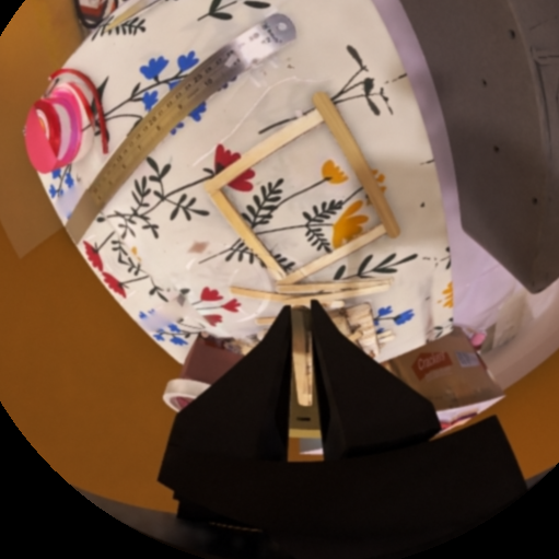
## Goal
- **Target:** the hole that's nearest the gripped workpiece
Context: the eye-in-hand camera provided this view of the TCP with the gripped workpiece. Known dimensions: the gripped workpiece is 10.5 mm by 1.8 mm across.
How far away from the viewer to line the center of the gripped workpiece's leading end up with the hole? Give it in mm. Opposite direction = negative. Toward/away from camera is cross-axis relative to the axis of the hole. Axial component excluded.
-1.7

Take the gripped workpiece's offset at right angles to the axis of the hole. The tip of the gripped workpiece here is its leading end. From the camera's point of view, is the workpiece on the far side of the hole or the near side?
The far side

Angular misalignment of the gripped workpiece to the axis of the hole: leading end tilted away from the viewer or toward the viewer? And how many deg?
5 degrees away

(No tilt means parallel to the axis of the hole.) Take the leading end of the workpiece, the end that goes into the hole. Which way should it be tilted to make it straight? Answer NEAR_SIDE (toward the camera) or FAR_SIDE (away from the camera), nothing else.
NEAR_SIDE

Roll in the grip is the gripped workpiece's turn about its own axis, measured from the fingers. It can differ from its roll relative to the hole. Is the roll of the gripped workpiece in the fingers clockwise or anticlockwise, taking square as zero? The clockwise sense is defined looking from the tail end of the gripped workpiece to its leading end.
clockwise

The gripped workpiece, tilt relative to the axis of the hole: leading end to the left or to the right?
right

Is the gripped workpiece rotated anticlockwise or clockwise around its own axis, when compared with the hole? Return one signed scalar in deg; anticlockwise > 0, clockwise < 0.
-9

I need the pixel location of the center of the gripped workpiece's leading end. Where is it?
[305, 404]

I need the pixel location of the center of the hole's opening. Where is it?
[303, 419]

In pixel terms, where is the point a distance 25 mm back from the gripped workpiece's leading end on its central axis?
[304, 393]

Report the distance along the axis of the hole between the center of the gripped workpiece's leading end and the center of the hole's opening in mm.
Hard to tell at this size: roughly 10 to 35 mm. A closer look would help.

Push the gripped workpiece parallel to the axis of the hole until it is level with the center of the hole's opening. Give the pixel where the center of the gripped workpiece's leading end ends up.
[300, 416]
